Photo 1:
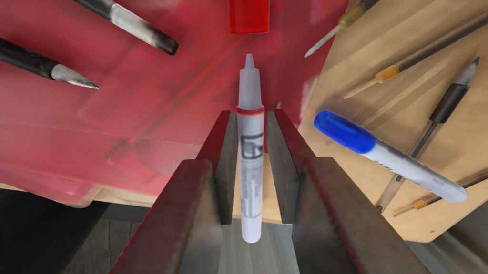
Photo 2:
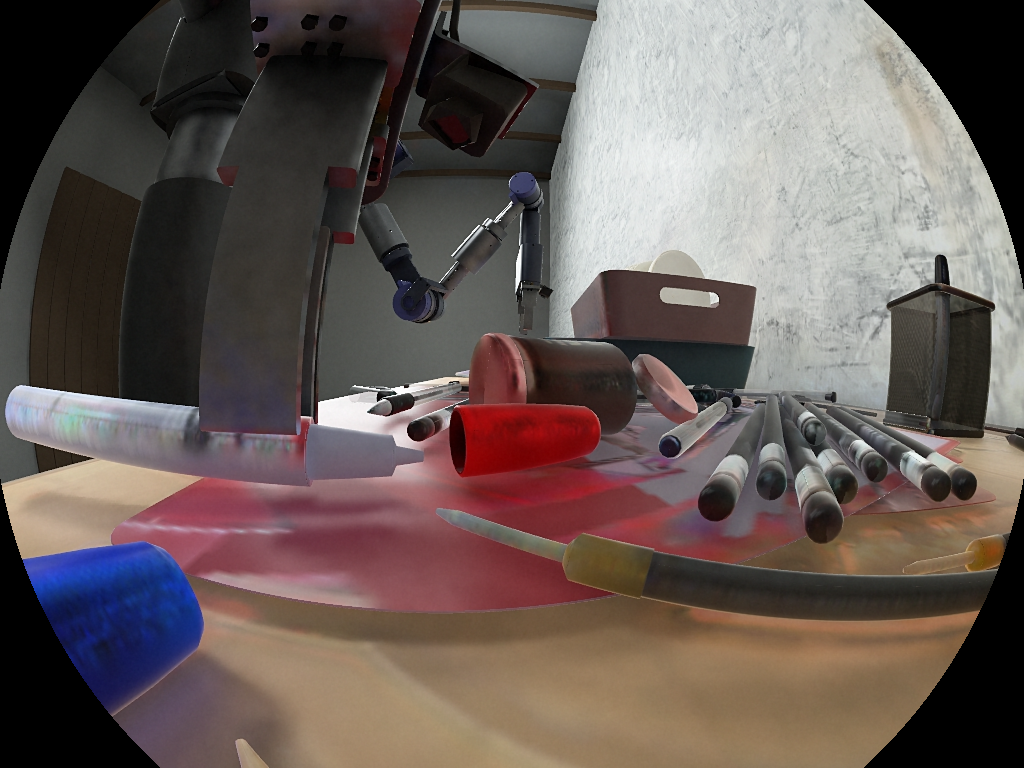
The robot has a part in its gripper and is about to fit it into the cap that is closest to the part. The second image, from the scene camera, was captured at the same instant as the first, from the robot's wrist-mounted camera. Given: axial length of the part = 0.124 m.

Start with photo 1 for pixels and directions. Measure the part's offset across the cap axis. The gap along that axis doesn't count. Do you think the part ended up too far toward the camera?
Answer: No

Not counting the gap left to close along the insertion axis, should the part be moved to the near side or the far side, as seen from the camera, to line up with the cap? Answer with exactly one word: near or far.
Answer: near

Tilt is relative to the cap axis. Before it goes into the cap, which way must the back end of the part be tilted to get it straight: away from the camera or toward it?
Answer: The back end must be tilted 5° away from the camera.
